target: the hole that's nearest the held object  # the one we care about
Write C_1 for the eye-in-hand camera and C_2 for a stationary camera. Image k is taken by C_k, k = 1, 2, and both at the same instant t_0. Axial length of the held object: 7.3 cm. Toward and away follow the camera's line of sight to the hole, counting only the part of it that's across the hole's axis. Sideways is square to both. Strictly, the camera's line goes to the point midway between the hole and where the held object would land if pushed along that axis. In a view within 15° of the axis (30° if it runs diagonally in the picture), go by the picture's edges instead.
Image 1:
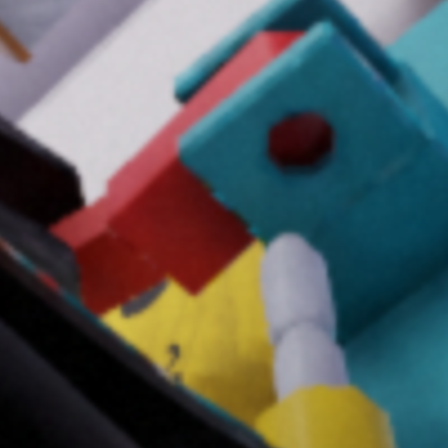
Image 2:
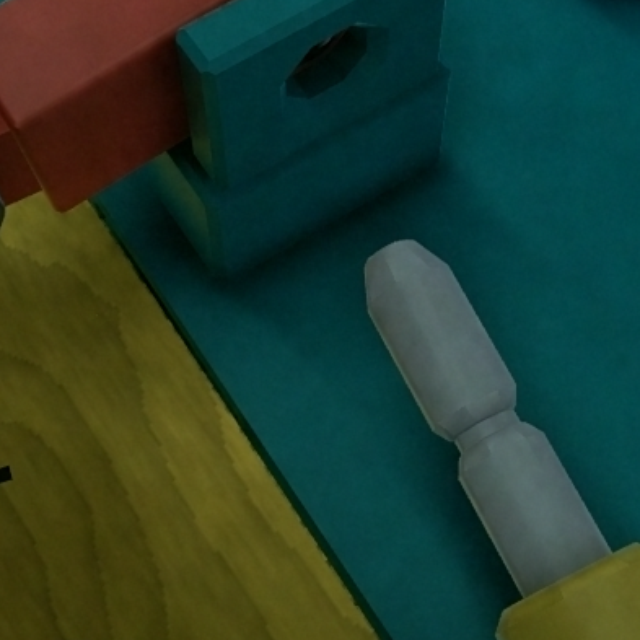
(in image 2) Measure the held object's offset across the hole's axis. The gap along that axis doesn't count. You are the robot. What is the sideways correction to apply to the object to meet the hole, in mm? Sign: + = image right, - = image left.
+6 mm
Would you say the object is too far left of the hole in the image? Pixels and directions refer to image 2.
Yes
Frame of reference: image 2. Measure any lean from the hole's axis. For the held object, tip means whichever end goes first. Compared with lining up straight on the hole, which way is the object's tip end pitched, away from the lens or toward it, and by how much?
Toward the lens, 6°
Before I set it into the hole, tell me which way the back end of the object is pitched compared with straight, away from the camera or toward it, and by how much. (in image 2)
Away from the camera by 6°
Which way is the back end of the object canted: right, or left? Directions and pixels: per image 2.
It's canted left.
